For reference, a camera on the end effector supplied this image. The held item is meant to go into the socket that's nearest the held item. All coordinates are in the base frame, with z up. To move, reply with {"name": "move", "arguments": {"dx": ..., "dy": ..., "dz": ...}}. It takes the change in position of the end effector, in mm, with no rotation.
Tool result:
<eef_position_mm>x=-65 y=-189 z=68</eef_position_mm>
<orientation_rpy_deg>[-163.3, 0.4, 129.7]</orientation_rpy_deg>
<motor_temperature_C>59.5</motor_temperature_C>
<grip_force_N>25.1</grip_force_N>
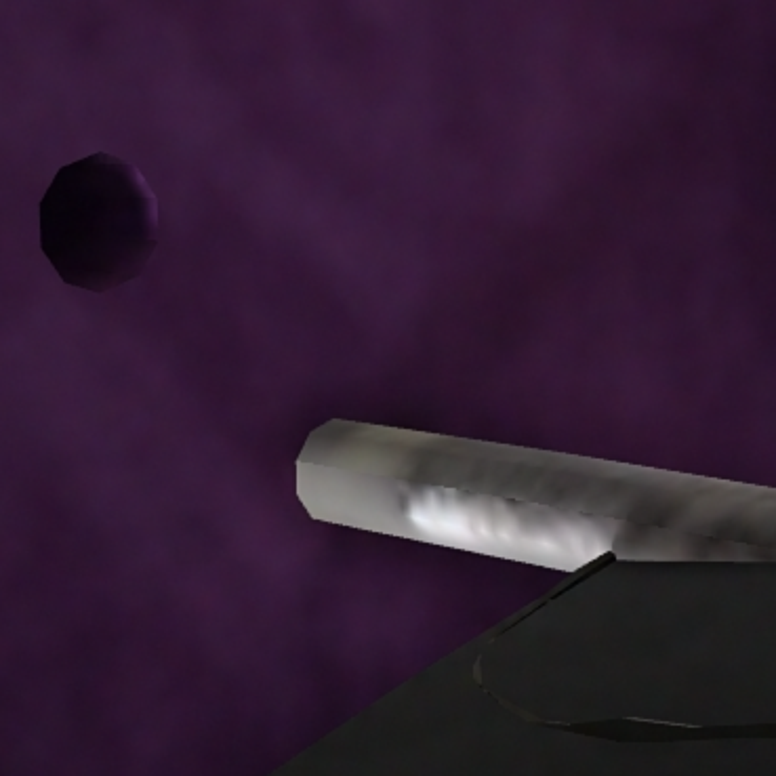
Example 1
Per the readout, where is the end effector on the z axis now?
68
